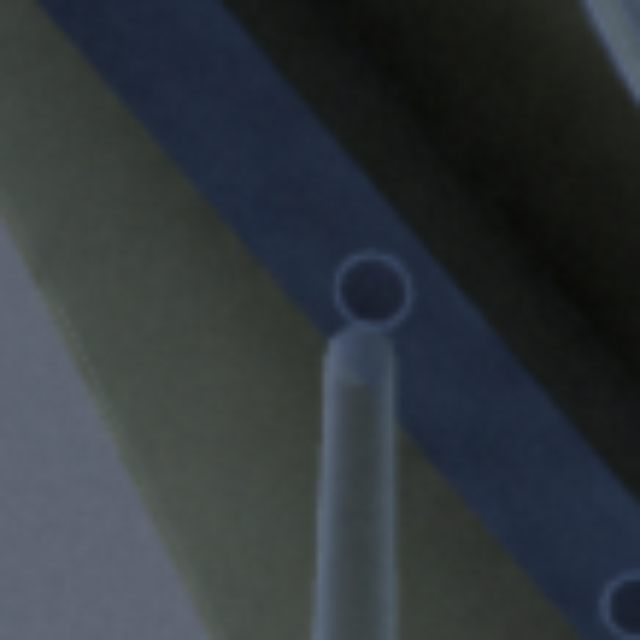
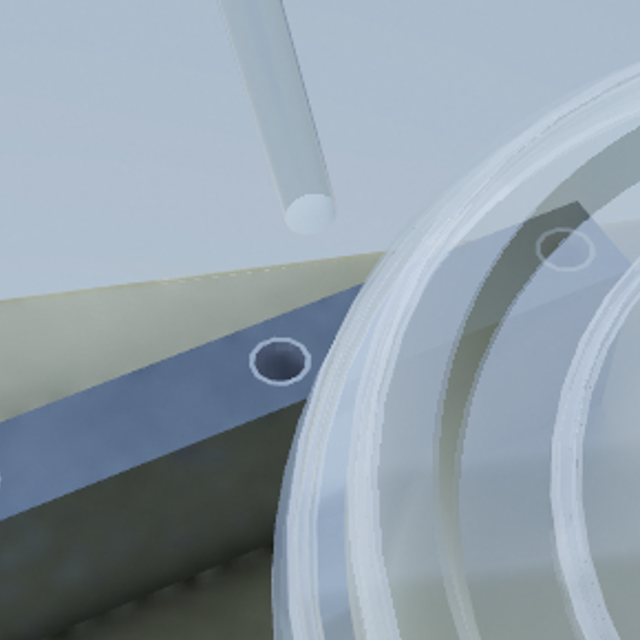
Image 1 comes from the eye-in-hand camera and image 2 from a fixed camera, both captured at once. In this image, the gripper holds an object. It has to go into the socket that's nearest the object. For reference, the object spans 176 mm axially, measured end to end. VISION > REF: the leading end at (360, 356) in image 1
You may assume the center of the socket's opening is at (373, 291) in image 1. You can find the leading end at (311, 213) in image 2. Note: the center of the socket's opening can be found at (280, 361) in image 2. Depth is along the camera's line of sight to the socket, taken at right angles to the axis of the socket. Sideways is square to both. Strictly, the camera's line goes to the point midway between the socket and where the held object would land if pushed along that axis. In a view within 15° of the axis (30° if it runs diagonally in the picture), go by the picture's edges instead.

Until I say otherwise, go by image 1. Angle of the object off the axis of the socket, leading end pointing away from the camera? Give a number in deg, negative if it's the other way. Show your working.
Leading end at (360, 356)
30 mm back along its center line: (356, 546)
If it were straight, that would be at (305, 486)
The difference has a component of 36.6 px away from the camera
At about 11.98 px/mm, that's 36.6 / 11.98 = 3.1 mm
Its back end leans asin(3.1 / 30) = 6° that way, so its leading end points toward the camera
So: -6

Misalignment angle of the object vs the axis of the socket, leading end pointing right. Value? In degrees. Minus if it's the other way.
-11

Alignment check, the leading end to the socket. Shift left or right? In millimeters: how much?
Left, 1.3 mm

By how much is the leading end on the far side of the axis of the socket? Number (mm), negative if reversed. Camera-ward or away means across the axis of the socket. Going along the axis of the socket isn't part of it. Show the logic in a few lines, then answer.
Image 1: leading end at (360, 356), socket at (373, 291)
Image 2: leading end at (311, 213), socket at (280, 361)
Let g be the gap along the axis, d the offset away from image 1's camera, and s the offset to the right in image 1
s ≈ 1.3 mm
In image 1 it looks 5.4 mm out along the axis: 0.33 g + 0.94 d - 0.01 s = 5.4
In image 2 it looks 16.5 mm out along the axis: 0.62 g + 0.47 d - 0.62 s = 16.5
Solving: g = 32.1 mm, d = -5.5 mm
So: -5.5
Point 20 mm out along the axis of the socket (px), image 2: (279, 257)
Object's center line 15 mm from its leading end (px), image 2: (285, 126)
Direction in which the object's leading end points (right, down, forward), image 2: [0.23, 0.53, 0.82]
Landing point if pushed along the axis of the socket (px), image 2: (307, 387)
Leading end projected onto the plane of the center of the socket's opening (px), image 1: (406, 247)
